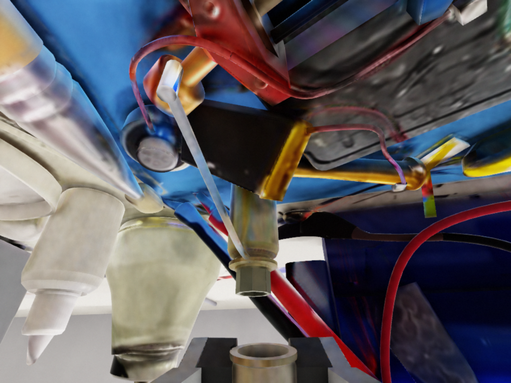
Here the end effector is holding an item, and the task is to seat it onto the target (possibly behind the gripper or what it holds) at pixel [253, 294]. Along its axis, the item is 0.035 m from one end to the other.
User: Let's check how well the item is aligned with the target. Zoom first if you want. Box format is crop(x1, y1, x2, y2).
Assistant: crop(210, 223, 370, 383)
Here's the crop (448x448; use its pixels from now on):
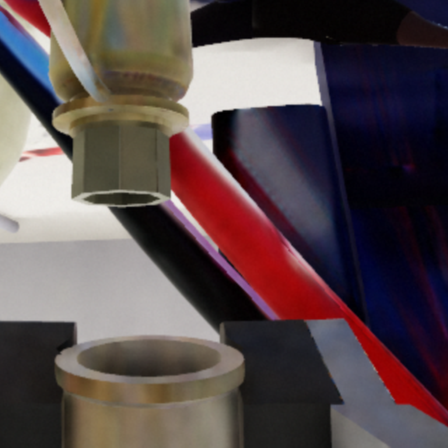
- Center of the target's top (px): [121, 199]
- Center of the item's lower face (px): [149, 356]
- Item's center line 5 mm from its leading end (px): [150, 414]
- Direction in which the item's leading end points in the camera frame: [-0.01, -0.93, 0.38]
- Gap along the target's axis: 18 mm
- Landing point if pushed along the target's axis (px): [145, 179]
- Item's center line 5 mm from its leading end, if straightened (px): [150, 416]
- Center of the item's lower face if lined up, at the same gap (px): [121, 352]
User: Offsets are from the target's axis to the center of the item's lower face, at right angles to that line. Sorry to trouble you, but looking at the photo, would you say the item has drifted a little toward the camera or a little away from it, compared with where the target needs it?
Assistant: toward
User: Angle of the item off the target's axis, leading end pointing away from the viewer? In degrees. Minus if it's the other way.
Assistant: -10
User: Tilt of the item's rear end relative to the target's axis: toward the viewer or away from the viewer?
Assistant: Away
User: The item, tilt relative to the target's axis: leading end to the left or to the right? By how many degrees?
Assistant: 0 degrees
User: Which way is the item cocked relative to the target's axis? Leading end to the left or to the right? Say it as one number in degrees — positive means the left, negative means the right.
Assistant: 0
